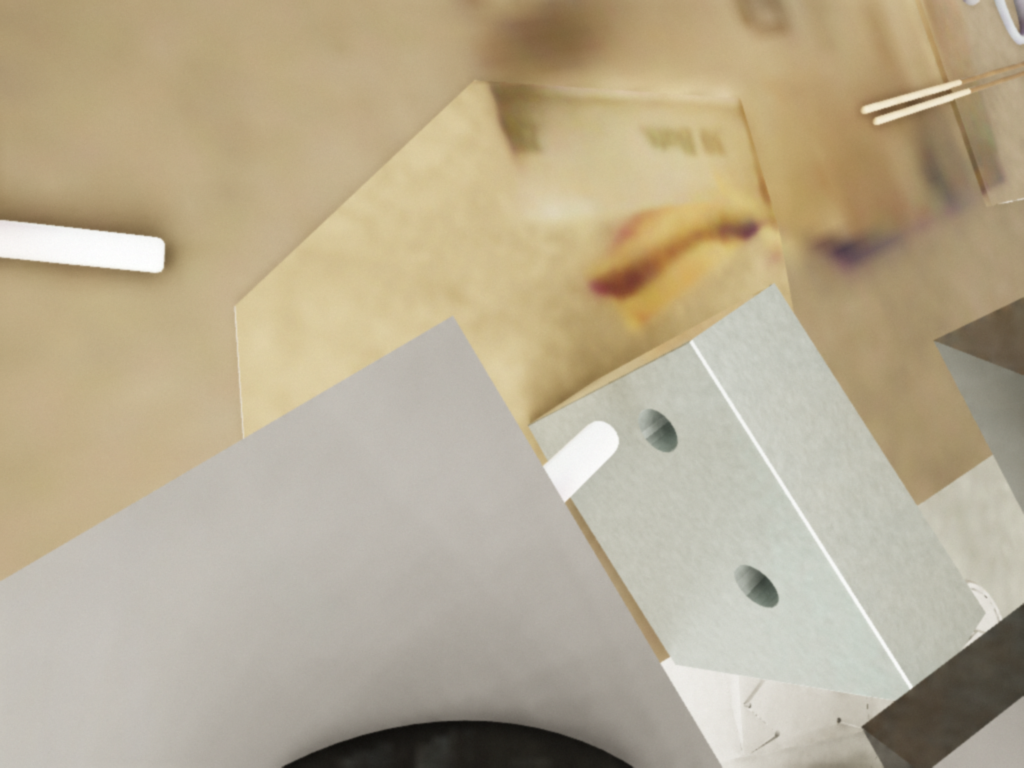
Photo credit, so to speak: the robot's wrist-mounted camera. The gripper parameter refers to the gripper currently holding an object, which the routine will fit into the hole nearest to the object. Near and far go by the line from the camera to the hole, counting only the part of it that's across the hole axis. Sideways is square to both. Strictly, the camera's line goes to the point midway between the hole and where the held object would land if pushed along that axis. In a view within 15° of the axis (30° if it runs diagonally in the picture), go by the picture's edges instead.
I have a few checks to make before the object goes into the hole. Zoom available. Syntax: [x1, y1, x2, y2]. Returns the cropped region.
[490, 270, 730, 510]
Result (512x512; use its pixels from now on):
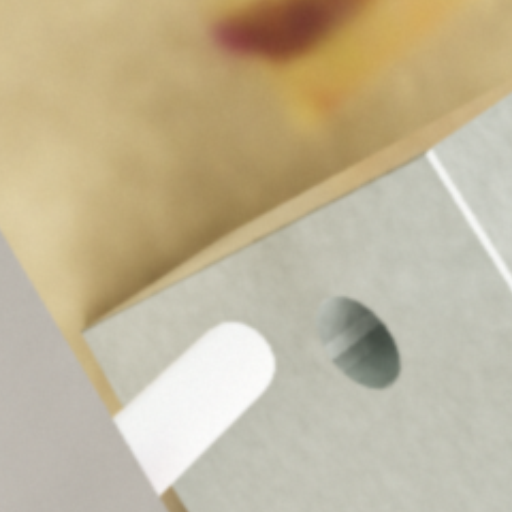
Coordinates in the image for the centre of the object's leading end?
(244, 352)
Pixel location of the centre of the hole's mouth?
(357, 343)
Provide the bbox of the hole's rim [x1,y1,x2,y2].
[316, 296, 400, 389]
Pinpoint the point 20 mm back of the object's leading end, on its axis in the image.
(173, 420)
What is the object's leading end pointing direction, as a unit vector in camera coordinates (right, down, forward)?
[0.59, -0.42, 0.69]
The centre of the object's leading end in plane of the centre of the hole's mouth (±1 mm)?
No
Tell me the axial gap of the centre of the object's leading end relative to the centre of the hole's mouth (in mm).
16.8 mm
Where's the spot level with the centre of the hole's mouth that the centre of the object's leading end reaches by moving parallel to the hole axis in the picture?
(318, 298)
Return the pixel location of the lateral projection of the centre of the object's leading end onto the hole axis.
(284, 398)
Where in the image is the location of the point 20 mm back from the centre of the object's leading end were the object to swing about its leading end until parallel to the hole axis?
(149, 421)
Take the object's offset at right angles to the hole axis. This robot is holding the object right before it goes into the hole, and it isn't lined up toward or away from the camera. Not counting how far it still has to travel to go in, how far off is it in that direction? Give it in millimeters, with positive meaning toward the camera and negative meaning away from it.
-1.0 mm
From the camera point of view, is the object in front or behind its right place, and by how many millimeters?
Behind, 1.0 mm
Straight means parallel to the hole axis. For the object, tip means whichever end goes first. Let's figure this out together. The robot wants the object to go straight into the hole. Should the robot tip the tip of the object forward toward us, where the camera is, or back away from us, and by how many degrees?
Forward toward us, 14 degrees.
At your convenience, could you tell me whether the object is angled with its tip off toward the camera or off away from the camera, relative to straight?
Away
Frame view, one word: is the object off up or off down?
up
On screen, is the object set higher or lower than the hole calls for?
higher
